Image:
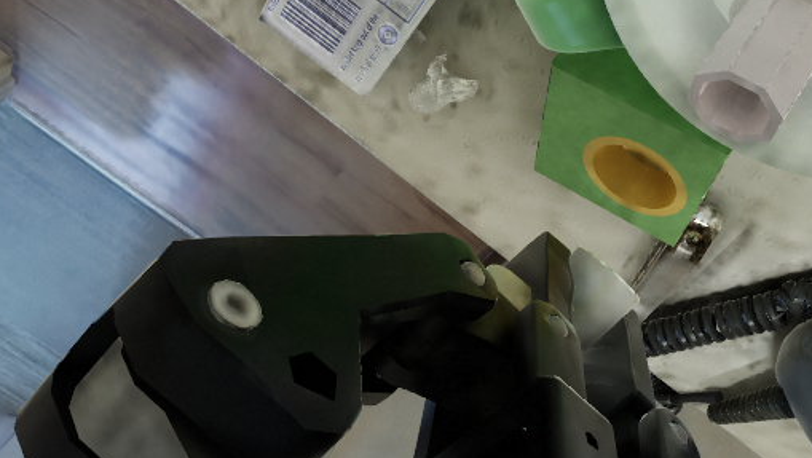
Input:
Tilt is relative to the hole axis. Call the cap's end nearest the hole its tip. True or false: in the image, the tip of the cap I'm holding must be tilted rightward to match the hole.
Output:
False

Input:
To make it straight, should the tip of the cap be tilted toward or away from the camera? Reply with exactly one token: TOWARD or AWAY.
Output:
AWAY

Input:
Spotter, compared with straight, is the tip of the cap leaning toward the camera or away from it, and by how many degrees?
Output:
Toward the camera, 21°

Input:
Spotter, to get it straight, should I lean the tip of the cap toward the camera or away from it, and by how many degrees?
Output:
Away from the camera, 21°

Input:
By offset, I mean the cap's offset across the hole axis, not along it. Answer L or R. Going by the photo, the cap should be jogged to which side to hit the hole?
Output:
L
